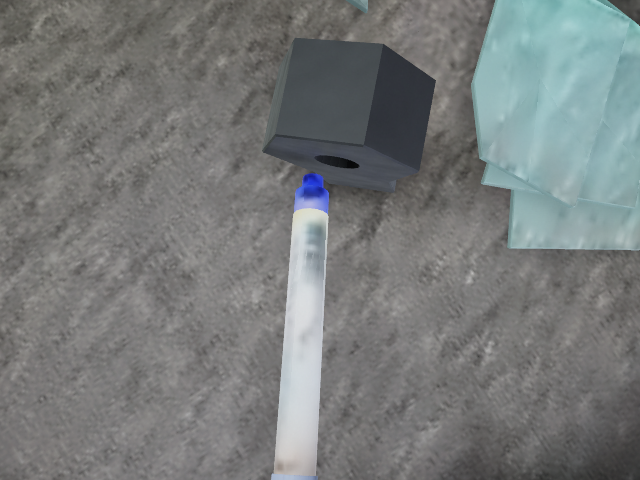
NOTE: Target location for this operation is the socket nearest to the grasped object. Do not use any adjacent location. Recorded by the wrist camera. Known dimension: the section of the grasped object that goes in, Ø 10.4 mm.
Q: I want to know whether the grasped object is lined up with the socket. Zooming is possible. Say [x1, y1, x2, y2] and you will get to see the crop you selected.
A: [240, 110, 430, 300]
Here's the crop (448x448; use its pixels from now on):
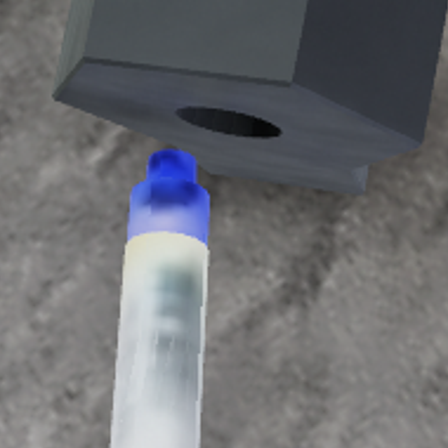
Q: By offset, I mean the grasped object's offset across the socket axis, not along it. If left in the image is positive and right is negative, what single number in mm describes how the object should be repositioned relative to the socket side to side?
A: -6 mm
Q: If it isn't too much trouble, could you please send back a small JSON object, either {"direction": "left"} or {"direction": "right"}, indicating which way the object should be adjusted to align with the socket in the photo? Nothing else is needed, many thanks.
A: {"direction": "right"}
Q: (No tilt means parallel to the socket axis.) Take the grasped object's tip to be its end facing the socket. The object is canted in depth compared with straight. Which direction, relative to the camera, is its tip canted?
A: Away from the camera
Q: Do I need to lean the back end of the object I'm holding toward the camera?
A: No.
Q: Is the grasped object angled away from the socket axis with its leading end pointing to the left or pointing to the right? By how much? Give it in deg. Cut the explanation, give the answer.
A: 7° left
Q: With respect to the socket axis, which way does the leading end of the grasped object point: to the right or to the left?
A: left
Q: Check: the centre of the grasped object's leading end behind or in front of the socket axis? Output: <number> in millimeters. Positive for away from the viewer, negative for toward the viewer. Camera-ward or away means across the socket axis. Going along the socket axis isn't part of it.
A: -1
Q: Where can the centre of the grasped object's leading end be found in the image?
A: [172, 161]
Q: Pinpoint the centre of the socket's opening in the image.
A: [228, 122]
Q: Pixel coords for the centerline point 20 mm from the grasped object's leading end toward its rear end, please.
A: [163, 297]
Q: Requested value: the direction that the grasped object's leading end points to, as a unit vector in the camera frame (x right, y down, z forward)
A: [0.05, -0.92, 0.38]
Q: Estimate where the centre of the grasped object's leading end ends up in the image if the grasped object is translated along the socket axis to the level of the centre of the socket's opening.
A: [182, 112]
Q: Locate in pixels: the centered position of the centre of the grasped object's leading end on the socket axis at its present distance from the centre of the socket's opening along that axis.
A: [218, 171]
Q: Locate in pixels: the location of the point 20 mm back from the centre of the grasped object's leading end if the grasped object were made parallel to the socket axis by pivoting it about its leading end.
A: [143, 306]
